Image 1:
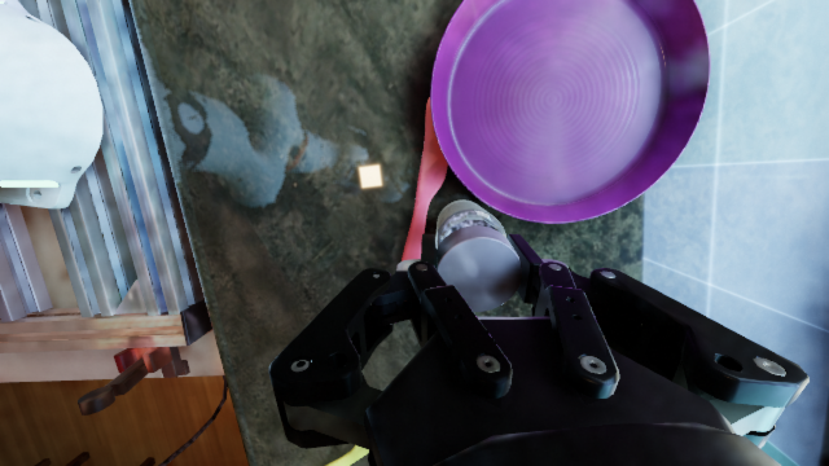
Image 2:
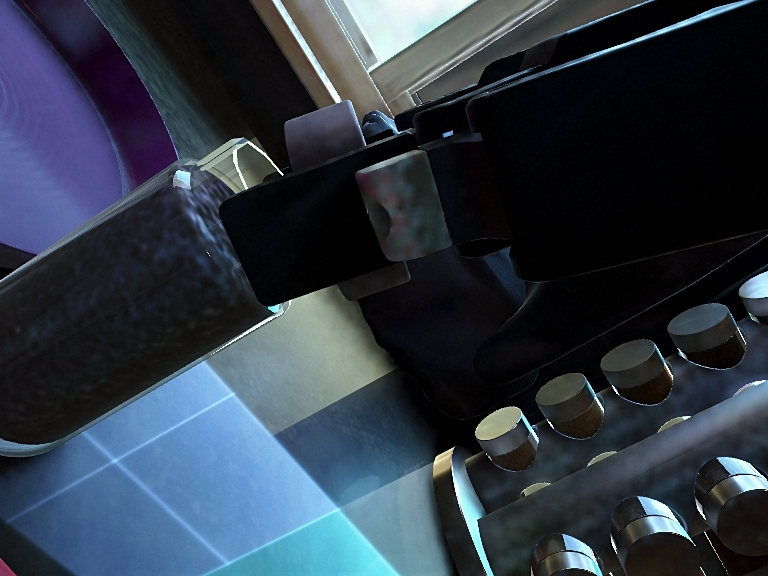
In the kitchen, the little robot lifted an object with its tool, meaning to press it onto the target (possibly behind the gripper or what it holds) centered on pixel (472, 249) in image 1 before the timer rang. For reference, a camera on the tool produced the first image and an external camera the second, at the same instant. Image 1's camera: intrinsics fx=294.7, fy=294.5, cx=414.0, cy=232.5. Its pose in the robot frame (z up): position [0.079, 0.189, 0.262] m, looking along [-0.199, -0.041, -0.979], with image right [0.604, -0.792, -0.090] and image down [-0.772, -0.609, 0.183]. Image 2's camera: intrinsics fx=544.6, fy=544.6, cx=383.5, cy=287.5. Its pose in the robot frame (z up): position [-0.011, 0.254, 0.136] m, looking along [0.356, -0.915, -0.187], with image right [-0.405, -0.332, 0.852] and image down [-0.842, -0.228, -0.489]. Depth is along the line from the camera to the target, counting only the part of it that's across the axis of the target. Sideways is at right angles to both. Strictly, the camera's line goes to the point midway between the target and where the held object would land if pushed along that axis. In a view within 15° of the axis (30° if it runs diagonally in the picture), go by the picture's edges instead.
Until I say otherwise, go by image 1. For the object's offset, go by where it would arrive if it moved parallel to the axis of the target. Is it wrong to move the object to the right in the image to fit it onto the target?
No
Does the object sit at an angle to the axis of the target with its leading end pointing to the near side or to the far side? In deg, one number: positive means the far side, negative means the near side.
-13.6
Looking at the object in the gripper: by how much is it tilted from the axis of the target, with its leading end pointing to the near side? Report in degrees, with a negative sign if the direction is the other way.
+13.6
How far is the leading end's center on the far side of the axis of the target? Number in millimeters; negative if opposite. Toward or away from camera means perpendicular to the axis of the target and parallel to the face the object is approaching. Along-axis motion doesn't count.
+4.9
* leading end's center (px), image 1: [473, 262]
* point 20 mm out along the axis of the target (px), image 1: [477, 259]
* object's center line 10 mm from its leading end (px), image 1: [476, 272]
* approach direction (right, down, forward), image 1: [0.09, -0.18, 0.98]
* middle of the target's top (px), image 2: [284, 207]
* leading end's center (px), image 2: [320, 213]
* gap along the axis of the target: 6.3 mm
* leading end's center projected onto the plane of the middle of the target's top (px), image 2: [297, 227]
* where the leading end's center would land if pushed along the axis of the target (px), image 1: [472, 259]
